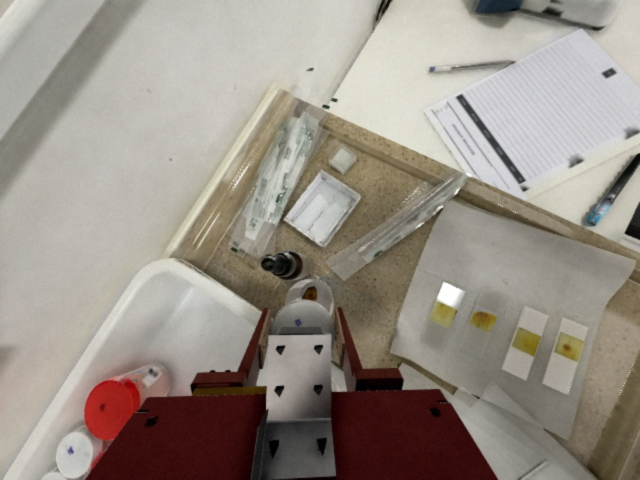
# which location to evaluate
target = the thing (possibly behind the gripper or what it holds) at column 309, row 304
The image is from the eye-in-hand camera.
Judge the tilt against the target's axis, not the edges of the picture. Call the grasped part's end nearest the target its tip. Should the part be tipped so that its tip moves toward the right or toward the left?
Its tip should move toward the right.
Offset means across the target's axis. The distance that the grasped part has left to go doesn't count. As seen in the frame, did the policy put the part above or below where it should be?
Below
